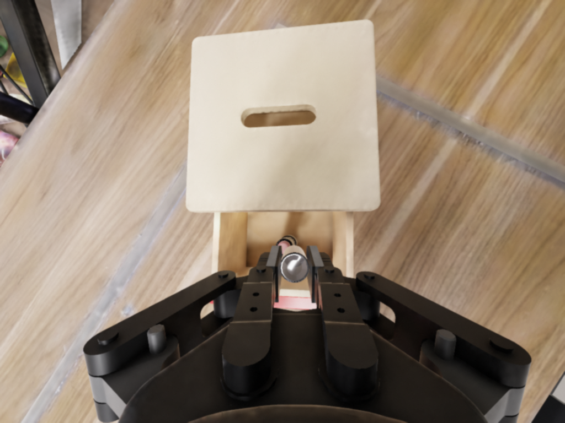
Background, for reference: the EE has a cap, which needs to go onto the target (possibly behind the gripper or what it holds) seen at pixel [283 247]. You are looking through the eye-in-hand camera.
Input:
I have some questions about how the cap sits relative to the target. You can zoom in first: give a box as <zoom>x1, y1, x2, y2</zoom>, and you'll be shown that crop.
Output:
<zoom>250, 190, 350, 290</zoom>
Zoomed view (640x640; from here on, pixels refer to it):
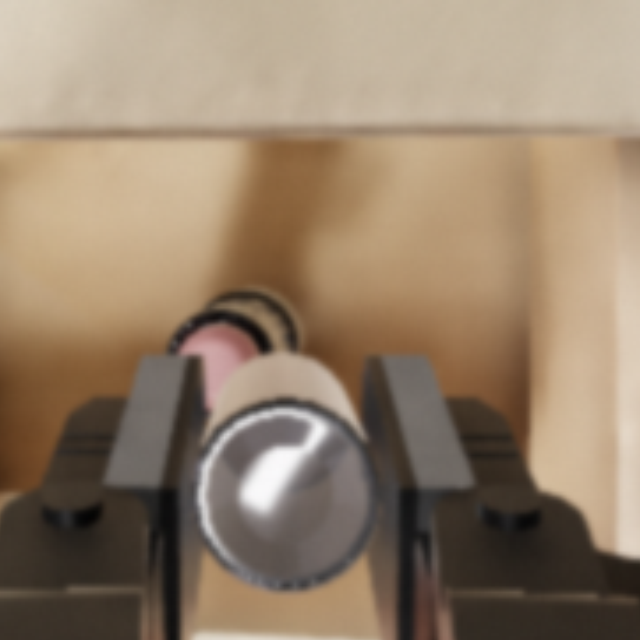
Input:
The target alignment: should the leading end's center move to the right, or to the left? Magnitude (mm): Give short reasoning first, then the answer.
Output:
Leading end at (282,422), target at (215,369)
Gap along the axis ≈ 2.8 mm
Pushed straight on, it lands at (283,420)
Its miss has a component of 68.3 px to the right
Scale that way ≈ 7.33 px/mm
Offset = 68.3 / 7.33 = 9.3 mm
Answer: 9.3 mm left
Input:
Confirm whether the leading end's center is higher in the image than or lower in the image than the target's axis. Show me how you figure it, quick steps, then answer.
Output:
Leading end at (282,422), target at (215,369)
Gap along the axis ≈ 2.8 mm
Pushed straight on, it lands at (283,420)
Its miss has a component of 50.0 px toward the bottom of the picture
Scale that way ≈ 7.4 px/mm
Offset = 50.0 / 7.4 = 6.8 mm
Answer: Lower
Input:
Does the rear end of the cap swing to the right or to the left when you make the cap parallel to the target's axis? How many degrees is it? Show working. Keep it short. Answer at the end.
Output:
Leading end at (282,422)
50 mm back along its center line: (285,485)
If it were straight, that would be at (251,480)
The difference has a component of 34.5 px to the right
At about 10.17 px/mm, that's 34.5 / 10.17 = 3.4 mm
Its rear end leans asin(3.4 / 50) = 4° that way, so its leading end points to the left
Answer: 4 deg left
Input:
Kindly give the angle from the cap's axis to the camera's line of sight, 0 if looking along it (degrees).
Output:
7
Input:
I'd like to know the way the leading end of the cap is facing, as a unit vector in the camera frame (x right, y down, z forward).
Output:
[0.05, 0.08, 1.00]
